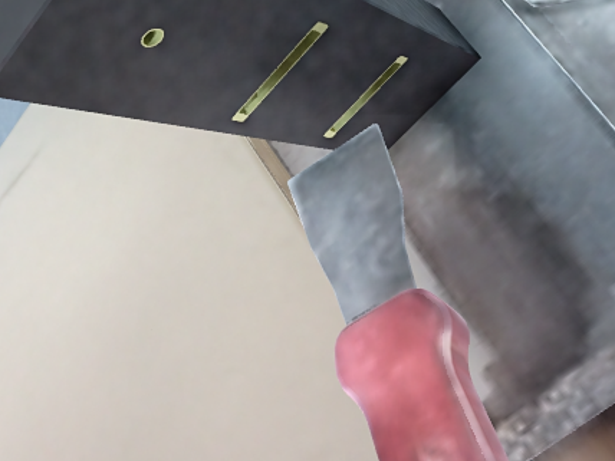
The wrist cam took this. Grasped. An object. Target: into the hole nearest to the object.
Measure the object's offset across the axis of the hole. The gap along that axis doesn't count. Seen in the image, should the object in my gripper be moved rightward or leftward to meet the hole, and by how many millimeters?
Rightward, 1 mm
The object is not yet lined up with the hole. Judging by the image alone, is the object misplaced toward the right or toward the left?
Toward the left
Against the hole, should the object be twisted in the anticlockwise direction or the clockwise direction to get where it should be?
anticlockwise
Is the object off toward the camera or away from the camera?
toward the camera
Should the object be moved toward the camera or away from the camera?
away from the camera
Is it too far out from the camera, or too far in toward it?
Too far in toward the camera, 2 mm.
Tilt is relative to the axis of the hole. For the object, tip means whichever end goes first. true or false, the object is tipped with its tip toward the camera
false
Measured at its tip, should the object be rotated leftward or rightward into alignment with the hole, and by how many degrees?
Leftward, 11°
